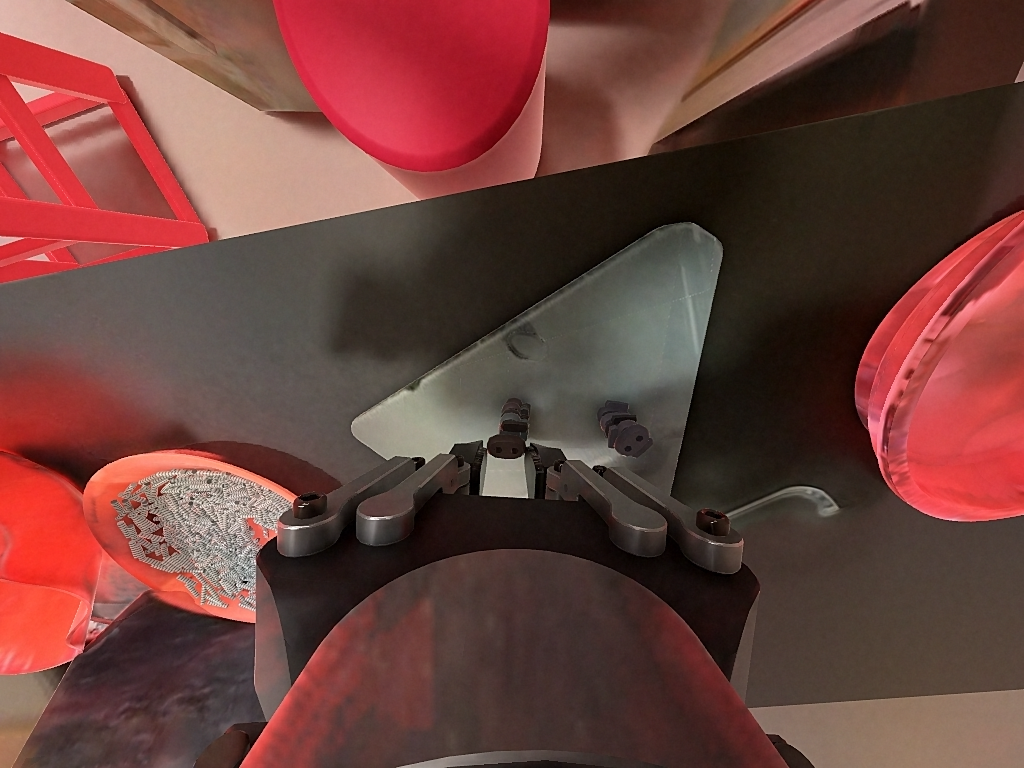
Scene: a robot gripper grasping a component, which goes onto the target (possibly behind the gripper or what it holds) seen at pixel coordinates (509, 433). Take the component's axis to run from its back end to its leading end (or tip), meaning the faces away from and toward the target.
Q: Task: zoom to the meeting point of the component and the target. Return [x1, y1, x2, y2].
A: [440, 380, 540, 480]
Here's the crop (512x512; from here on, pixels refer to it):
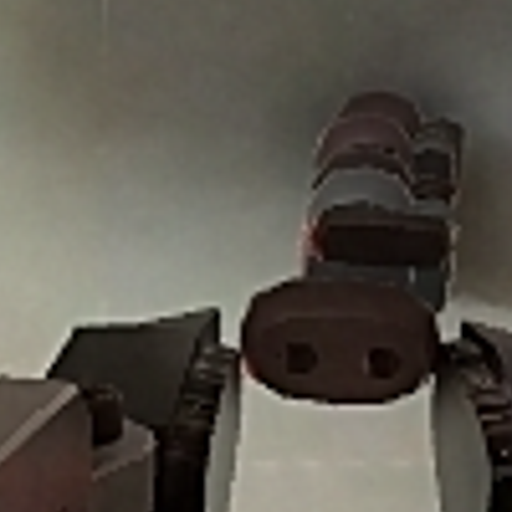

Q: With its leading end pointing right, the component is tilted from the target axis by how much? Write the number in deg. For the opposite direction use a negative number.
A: -1

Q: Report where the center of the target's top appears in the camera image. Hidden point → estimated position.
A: [358, 271]

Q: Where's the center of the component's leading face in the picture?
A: [340, 320]

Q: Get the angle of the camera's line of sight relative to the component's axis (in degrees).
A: 37 degrees

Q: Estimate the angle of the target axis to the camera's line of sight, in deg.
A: 33 degrees

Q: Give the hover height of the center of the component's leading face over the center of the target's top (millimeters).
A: 9.6 mm

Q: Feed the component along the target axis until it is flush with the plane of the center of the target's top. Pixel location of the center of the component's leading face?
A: [342, 273]

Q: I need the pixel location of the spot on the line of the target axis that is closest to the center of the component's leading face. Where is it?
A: [357, 318]
